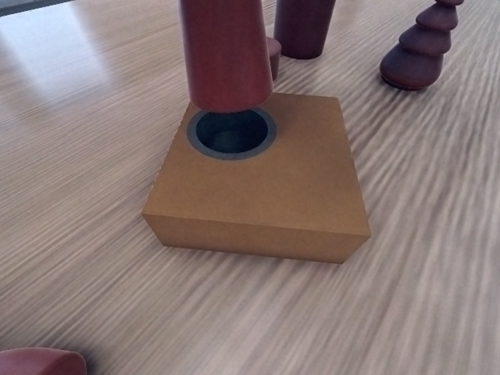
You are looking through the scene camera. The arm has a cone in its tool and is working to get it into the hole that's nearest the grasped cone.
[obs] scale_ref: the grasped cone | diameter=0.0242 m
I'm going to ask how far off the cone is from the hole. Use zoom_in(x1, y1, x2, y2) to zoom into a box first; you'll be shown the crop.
zoom_in(100, 0, 340, 240)
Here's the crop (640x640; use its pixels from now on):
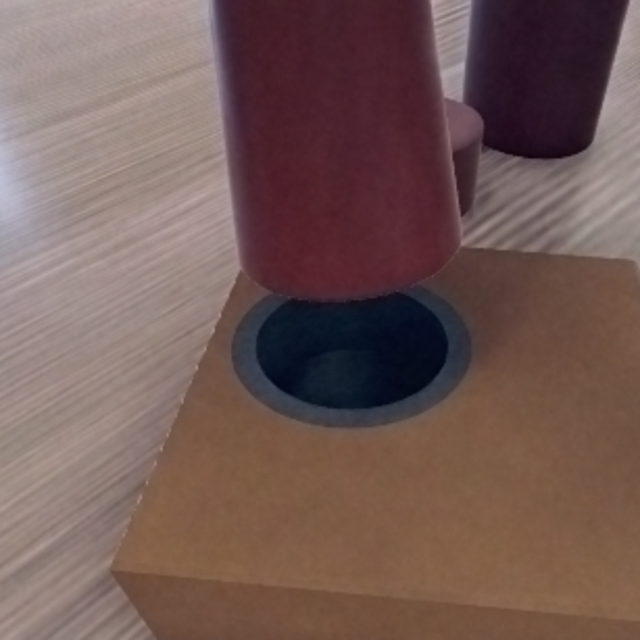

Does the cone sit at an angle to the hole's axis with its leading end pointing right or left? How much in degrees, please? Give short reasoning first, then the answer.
Leading end at (350, 243)
10 mm back along its center line: (337, 142)
If it were straight, that would be at (346, 145)
The difference has a component of 9.1 px left
At about 10.46 px/mm, that's 9.1 / 10.46 = 0.9 mm
Its upper end leans asin(0.9 / 10) = 5° that way, so its leading end points right
So: Right, 5°

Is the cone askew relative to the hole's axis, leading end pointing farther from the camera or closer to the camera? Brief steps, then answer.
Leading end at (350, 243)
10 mm back along its center line: (337, 142)
If it were straight, that would be at (346, 145)
The difference has a component of 4.1 px farther from the camera
At about 4.74 px/mm, that's 4.1 / 4.74 = 0.9 mm
Its upper end leans asin(0.9 / 10) = 5° that way, so its leading end points closer to the camera
So: Closer

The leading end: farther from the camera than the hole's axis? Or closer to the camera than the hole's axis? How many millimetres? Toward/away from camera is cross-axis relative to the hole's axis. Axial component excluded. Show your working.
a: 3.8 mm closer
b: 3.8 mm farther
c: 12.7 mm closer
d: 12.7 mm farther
Leading end at (350, 243), hole at (352, 341)
Gap along the axis ≈ 16.2 mm
Pushed straight in, it lands at (355, 360)
Its miss has a component of 18.8 px closer to the camera
Scale that way ≈ 4.99 px/mm
Offset = 18.8 / 4.99 = 3.8 mm
So: a

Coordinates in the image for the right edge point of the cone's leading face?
(461, 232)

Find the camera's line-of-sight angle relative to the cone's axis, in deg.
65°
